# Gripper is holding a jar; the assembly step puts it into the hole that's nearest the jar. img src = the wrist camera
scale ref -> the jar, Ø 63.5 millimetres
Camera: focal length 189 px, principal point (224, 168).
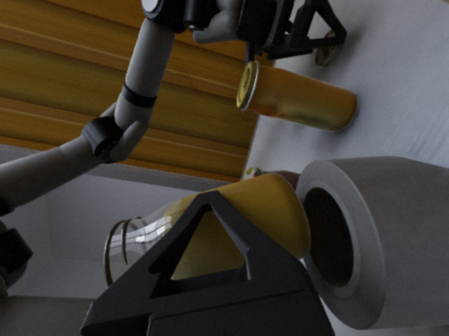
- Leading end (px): (290, 211)
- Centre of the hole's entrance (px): (321, 233)
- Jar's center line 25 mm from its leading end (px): (258, 220)
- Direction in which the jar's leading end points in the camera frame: [0.96, -0.27, 0.05]
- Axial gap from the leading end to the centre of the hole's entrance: 18 mm
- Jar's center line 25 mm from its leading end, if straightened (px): (256, 213)
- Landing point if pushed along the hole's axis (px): (314, 209)

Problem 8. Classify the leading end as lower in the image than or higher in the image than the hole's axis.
Higher

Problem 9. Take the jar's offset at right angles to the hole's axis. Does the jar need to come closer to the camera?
Yes.

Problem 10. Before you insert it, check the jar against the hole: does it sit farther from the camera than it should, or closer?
Farther
